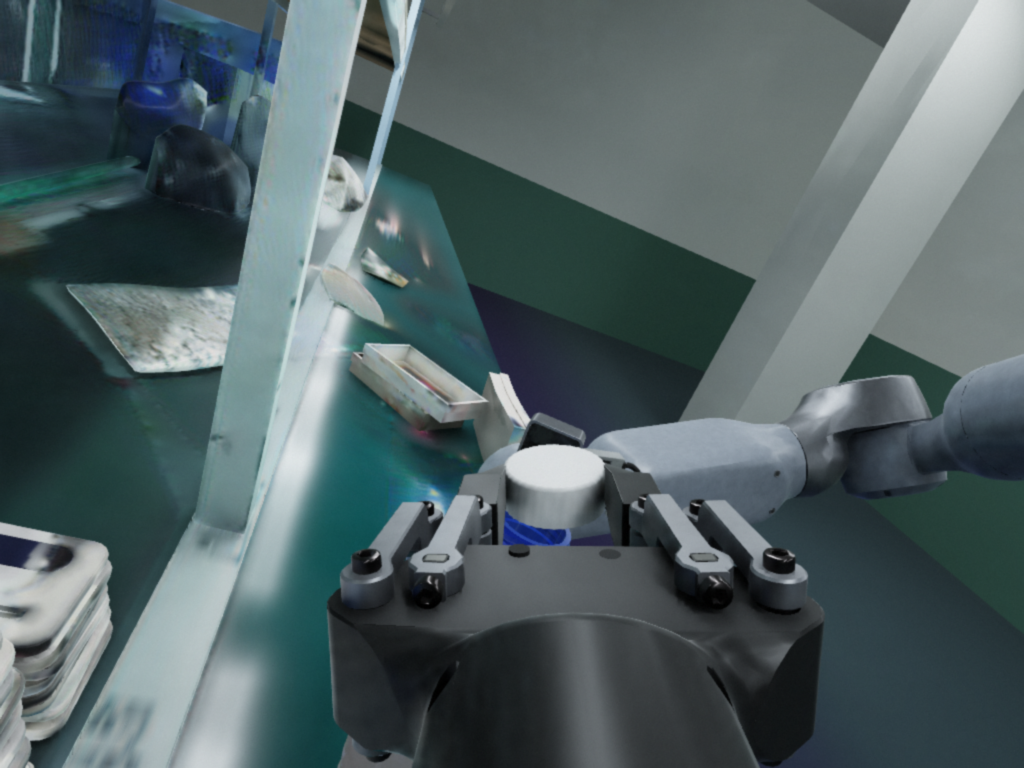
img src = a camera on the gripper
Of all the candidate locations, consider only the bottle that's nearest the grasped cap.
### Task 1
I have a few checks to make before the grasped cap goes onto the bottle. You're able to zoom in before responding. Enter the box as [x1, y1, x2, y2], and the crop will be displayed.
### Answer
[410, 390, 620, 600]
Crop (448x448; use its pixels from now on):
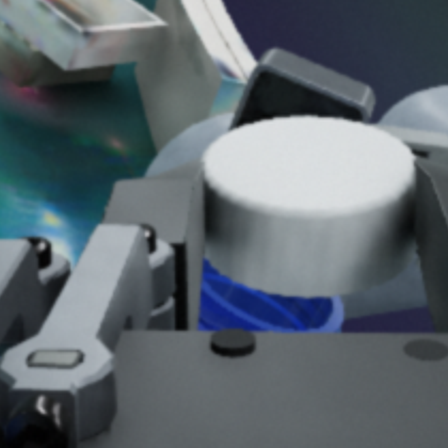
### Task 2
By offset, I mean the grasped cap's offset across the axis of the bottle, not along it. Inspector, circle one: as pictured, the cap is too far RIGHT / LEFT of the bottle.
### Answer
Right
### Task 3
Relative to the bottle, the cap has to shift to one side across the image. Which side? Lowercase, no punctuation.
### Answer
left
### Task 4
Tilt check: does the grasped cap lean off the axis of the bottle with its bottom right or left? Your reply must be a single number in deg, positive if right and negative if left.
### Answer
+23.1
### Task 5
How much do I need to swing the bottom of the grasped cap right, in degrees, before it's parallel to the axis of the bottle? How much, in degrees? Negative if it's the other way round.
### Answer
-23.1
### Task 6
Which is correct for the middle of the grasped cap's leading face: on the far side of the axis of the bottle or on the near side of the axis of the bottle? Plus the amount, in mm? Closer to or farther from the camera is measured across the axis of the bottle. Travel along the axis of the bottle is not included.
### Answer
Far side, 4.3 mm
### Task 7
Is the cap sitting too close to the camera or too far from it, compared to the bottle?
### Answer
Too far
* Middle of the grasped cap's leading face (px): (308, 240)
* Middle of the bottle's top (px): (263, 278)
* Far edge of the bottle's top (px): (282, 242)
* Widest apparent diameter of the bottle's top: 179 px
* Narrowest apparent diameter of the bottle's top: 85 px
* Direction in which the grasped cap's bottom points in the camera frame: [0.02, 0.95, 0.32]
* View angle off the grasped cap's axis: 60.5 degrees
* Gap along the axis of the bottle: 8.1 mm
